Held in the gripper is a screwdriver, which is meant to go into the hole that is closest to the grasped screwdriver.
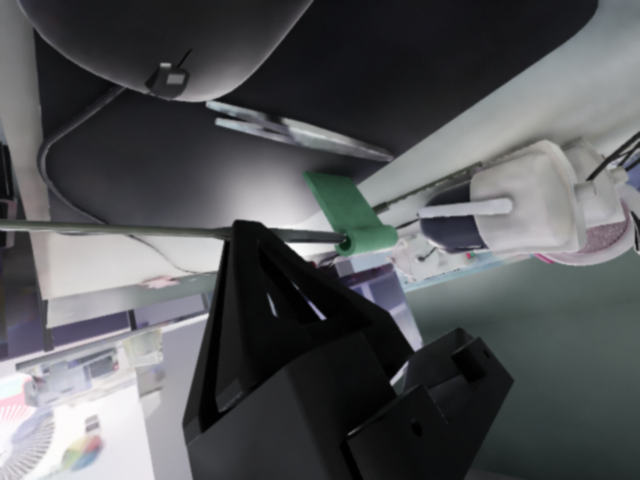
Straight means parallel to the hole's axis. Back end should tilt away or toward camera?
away
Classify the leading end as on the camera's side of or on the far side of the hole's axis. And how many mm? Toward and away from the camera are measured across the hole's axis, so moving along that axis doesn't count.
1 mm to the camera's side
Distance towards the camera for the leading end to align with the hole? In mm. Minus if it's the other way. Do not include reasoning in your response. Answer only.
-1
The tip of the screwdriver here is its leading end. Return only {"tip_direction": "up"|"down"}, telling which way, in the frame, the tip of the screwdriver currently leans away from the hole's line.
{"tip_direction": "down"}
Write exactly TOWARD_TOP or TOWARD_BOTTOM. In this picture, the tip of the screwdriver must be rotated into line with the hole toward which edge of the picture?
TOWARD_TOP
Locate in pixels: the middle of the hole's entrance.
x=344, y=242
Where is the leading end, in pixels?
x=342, y=238
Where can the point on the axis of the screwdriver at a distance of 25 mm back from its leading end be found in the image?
x=317, y=237
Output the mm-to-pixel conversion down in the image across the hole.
1.4
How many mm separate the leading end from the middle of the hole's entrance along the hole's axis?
2 mm
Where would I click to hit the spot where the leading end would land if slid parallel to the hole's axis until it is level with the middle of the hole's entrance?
x=344, y=238
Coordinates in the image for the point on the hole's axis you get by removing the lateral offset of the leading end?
x=342, y=243
